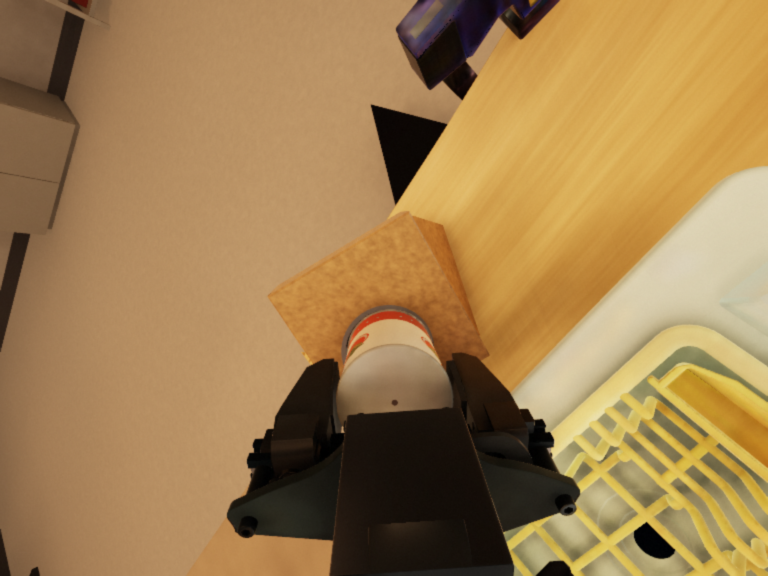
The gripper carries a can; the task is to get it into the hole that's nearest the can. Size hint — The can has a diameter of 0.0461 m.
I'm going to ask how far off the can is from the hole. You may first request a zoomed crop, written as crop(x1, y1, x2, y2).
crop(300, 270, 450, 420)
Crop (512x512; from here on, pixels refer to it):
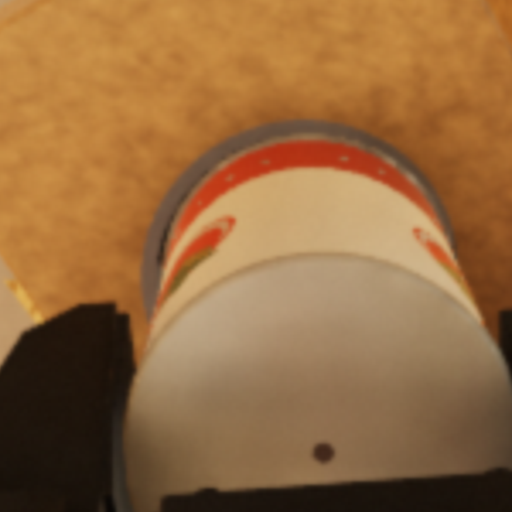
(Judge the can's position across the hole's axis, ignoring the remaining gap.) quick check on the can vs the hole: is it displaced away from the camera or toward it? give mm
toward the camera, 3.0 mm
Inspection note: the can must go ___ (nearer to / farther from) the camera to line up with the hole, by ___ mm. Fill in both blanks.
Farther from, 3.0 mm
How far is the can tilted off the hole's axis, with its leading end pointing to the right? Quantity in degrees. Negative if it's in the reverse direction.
4
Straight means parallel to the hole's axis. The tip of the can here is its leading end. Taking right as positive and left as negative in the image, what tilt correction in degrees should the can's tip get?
-4°
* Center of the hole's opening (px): (300, 274)
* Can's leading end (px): (308, 276)
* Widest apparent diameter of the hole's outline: 287 px
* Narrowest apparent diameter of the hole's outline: 271 px
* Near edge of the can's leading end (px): (265, 139)
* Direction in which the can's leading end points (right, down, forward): [-0.01, -0.18, 0.98]
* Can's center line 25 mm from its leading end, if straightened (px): (328, 336)
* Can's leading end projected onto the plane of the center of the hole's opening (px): (302, 256)
